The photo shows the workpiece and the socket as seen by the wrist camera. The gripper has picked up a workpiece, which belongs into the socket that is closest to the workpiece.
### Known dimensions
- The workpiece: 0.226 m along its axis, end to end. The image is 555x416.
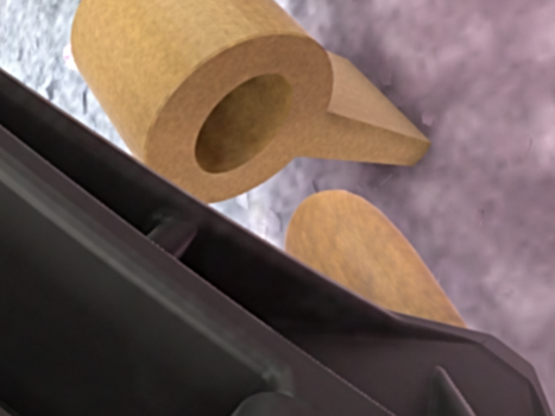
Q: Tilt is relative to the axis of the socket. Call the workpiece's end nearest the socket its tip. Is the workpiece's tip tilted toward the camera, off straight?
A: No.
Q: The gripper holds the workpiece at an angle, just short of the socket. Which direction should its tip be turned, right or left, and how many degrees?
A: Left, 6 degrees
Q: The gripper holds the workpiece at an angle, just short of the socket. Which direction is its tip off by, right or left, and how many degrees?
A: Right, 6 degrees
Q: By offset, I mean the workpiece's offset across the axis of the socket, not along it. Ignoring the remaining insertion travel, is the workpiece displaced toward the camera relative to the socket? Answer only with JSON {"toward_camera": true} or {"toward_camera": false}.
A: {"toward_camera": false}
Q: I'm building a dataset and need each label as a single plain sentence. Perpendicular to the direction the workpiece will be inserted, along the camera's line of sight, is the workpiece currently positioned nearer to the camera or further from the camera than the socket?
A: It is positioned further from the camera.
